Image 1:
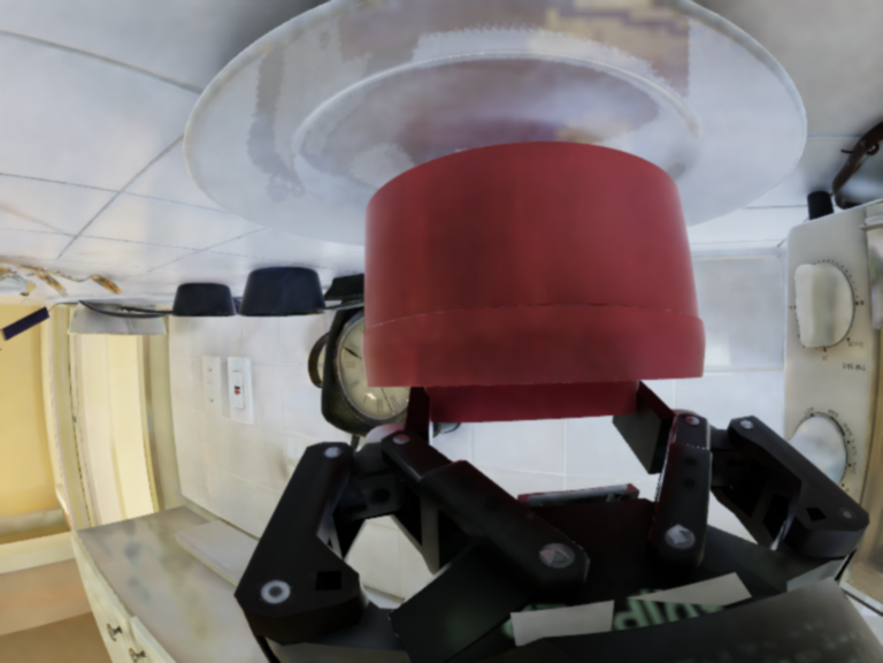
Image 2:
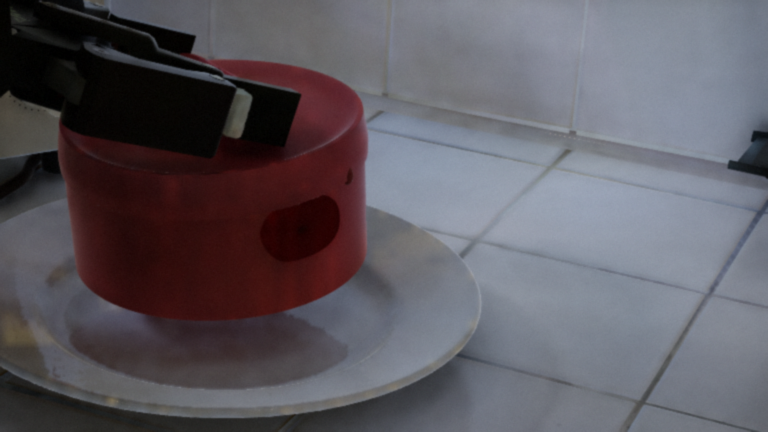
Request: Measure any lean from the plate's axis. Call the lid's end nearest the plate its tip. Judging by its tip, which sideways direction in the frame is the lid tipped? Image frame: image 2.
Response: Right

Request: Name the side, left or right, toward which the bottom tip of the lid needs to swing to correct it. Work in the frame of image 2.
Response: left

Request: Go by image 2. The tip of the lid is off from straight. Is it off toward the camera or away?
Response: away

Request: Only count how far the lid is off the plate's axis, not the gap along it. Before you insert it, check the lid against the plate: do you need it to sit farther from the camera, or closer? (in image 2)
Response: Closer

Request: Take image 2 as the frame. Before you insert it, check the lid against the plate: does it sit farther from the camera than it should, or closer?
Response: Farther

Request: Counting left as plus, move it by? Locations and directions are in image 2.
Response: 2 mm

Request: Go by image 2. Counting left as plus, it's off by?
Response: -2 mm

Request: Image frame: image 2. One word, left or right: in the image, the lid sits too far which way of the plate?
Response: right
